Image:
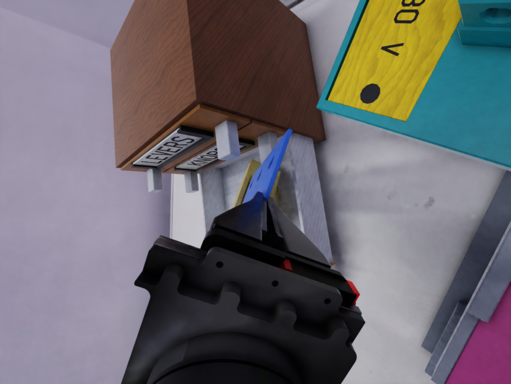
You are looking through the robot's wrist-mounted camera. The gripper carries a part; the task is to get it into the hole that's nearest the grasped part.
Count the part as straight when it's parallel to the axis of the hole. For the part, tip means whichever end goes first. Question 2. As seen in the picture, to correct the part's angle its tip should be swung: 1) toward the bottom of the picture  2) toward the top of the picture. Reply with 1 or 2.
1

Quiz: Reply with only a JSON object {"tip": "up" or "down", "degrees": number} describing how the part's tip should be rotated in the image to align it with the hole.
{"tip": "down", "degrees": 12}

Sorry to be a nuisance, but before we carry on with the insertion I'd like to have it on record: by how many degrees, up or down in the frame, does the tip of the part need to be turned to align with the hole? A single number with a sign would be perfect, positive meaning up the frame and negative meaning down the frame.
-12°

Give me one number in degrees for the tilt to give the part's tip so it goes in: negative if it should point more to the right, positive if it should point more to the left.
+5°

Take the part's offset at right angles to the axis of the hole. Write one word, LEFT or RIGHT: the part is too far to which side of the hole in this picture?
LEFT

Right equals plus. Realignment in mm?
3 mm

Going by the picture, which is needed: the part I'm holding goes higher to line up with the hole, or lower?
higher
